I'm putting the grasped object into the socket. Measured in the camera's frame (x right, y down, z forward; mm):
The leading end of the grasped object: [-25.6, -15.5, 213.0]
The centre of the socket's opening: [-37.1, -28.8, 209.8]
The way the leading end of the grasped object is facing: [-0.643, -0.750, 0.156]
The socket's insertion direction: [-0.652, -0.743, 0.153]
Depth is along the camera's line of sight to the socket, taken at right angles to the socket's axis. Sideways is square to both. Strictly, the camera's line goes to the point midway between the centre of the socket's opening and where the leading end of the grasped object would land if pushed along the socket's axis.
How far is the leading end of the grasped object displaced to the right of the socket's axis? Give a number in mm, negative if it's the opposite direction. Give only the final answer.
0.1
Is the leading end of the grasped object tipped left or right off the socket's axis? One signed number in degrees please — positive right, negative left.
1
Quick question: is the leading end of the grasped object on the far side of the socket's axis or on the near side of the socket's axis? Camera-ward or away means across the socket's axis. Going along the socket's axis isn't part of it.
Far side
